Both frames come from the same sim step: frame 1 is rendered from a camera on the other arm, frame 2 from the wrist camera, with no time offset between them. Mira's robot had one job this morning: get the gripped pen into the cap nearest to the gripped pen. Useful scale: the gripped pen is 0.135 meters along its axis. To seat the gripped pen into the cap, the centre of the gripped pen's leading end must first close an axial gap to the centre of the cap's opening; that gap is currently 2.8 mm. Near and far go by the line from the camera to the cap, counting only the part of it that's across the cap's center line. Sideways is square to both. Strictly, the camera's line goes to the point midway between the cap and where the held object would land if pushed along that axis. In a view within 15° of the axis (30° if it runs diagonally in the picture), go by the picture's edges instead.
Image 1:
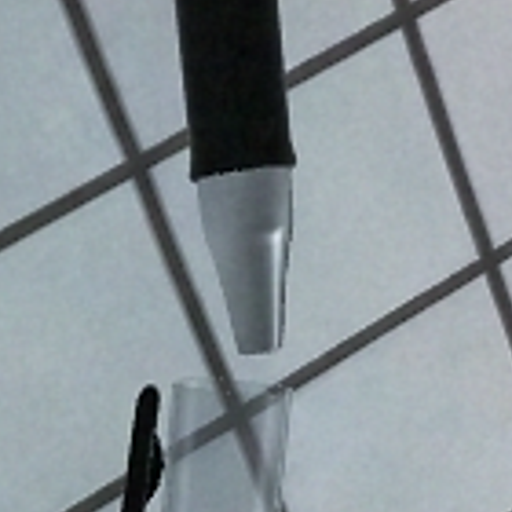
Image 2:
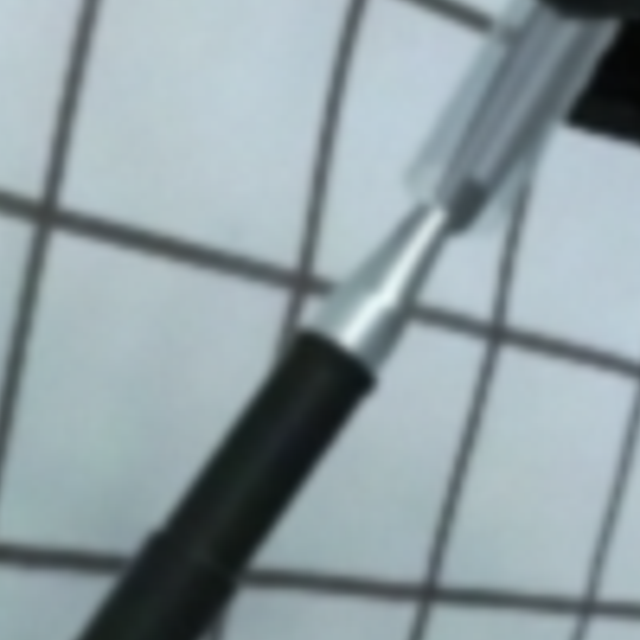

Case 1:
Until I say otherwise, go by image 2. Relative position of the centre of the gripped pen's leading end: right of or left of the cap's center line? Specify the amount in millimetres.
left, 0.6 mm
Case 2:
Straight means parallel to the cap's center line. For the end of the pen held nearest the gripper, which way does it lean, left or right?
left
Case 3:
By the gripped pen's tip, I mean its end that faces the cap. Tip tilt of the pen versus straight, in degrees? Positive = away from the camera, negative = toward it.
-11°
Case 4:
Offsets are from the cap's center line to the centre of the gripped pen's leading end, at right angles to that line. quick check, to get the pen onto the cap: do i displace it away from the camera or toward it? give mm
away from the camera, 2.0 mm
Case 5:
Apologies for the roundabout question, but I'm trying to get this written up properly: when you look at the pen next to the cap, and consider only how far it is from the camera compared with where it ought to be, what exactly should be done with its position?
Move it farther from the camera
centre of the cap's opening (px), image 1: (231, 385)
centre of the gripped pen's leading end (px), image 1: (260, 353)
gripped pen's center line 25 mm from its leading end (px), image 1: (231, 61)
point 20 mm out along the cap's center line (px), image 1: (253, 148)
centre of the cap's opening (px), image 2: (453, 199)
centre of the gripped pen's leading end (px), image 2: (437, 211)
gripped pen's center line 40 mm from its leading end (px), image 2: (174, 589)
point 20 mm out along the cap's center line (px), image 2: (345, 383)
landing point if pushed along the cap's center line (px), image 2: (453, 186)
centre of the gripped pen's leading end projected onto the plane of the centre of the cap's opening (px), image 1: (257, 387)
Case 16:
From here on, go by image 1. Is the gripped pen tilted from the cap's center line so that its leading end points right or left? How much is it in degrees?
right, 10°
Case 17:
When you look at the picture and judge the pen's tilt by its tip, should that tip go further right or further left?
The tip should go further left.
